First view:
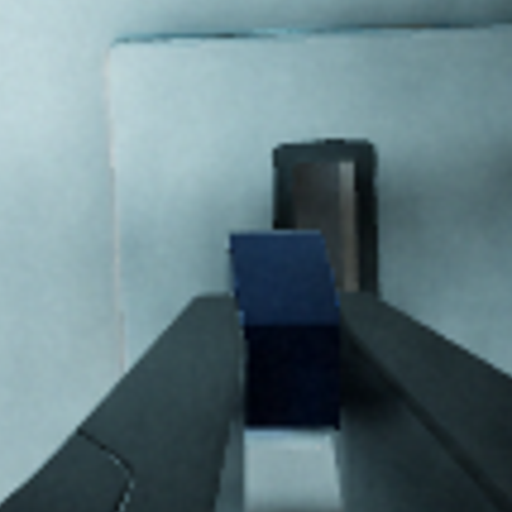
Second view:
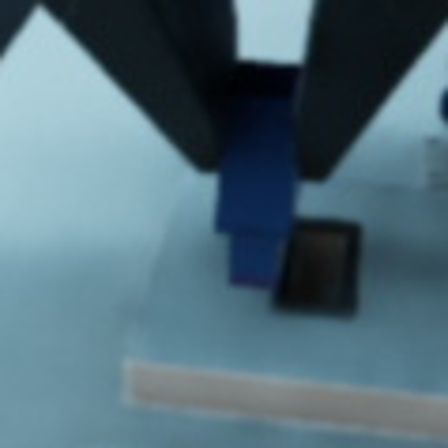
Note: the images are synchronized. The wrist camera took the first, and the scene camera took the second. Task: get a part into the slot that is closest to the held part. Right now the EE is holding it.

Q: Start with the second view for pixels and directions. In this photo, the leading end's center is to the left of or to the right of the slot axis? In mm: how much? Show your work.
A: Leading end at (262, 248), slot at (318, 264)
Gap along the axis ≈ 6.6 mm
Pushed straight in, it lands at (260, 284)
Its miss has a component of 56.5 px to the left
Scale that way ≈ 6.72 px/mm
Offset = 56.5 / 6.72 = 8.4 mm
So: Left, 8.4 mm

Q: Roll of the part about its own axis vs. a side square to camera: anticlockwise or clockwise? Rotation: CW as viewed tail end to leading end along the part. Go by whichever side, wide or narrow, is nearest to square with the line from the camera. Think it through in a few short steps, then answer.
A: Across its leading end, its midline runs from (239, 245) to (285, 250)
Square to the camera, that would run from (239, 247) to (285, 249)
So it's rolled about 7° clockwise
So: Clockwise

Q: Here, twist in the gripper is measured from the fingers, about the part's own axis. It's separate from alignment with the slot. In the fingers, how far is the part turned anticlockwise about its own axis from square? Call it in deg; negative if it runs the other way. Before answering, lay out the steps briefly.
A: Across its leading end, its midline runs from (239, 245) to (285, 250)
Square in the fingers, that would run from (239, 246) to (285, 250)
So it's rolled about 1° clockwise
So: -1

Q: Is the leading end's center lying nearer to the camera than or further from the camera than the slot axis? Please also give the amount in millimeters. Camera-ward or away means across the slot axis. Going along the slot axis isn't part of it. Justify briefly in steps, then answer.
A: The second view: leading end at (262, 248), slot at (318, 264)
The first view: leading end at (266, 310), slot at (326, 243)
Let g be the gap along the axis, d the offset away from the second view's camera, and s the offset to the right in the second view
s ≈ -8.4 mm
In the second view it looks 1.5 mm out along the axis: 0.79 g + 0.61 d + 0.02 s = 1.5
In the first view it looks 1.0 mm out along the axis: 0.23 g - 0.77 d + 0.6 s = 1.0
Solving: g = 6.6 mm, d = -5.9 mm
So: Nearer, 5.9 mm

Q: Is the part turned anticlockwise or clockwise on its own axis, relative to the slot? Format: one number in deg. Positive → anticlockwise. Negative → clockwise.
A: -2

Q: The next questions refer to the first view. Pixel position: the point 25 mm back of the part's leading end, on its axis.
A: (291, 374)

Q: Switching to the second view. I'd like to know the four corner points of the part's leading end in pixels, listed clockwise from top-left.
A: (249, 209), (293, 214), (276, 291), (228, 285)

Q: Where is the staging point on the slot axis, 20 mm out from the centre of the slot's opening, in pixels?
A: (330, 148)

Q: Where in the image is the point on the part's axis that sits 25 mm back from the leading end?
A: (267, 86)

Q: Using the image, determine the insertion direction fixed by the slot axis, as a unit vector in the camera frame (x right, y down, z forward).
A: [-0.02, 0.74, 0.67]

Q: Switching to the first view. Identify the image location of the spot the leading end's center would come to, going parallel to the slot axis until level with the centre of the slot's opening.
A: (260, 297)
